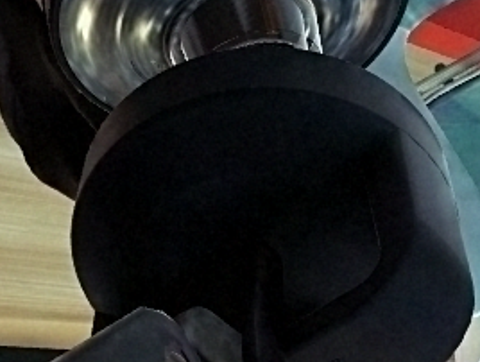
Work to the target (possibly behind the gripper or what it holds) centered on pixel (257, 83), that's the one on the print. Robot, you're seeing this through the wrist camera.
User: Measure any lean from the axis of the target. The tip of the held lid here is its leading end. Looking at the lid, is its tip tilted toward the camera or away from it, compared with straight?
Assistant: away
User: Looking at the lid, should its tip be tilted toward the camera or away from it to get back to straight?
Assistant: toward
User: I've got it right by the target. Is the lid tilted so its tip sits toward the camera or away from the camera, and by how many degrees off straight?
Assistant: Tip away from the camera, 21.8°
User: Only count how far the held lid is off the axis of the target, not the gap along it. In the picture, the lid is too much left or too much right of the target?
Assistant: Too much left
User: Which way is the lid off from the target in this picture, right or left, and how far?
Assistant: Left, 4.9 mm
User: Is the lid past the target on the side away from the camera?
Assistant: Yes
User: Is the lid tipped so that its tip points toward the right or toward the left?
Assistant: Its tip points toward the right.
